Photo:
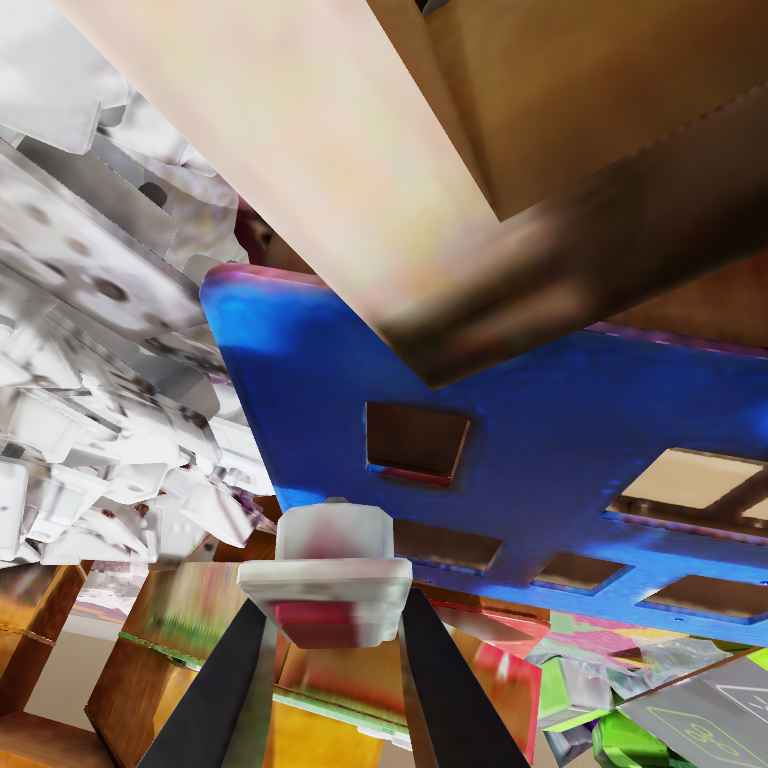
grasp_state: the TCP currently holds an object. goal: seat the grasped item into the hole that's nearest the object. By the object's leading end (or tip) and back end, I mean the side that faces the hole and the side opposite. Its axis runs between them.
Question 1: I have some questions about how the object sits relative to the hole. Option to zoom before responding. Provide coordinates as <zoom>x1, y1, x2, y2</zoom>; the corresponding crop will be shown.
<zoom>140, 230, 600, 690</zoom>
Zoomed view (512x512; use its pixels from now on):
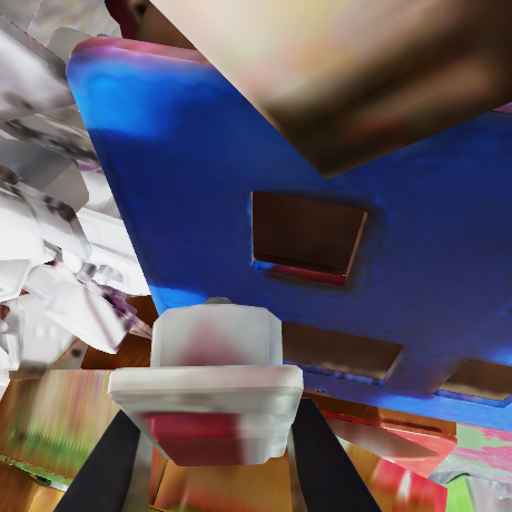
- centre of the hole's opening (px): [302, 242]
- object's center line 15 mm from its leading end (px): [219, 406]
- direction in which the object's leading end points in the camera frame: [-0.03, -0.84, 0.54]
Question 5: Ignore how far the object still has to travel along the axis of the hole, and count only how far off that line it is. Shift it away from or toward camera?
Away
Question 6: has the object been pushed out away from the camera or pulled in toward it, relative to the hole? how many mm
pulled in toward the camera, 1.6 mm
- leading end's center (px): [220, 315]
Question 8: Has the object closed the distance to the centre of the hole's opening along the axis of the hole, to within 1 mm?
no
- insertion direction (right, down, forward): [0.19, -0.82, 0.54]
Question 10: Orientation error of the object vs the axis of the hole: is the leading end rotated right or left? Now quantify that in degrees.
12.7 deg left
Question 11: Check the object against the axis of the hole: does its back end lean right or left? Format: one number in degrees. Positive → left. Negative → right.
-12.7
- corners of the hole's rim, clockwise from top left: [249, 189], [368, 210], [345, 285], [251, 268]
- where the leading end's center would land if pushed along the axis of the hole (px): [242, 225]
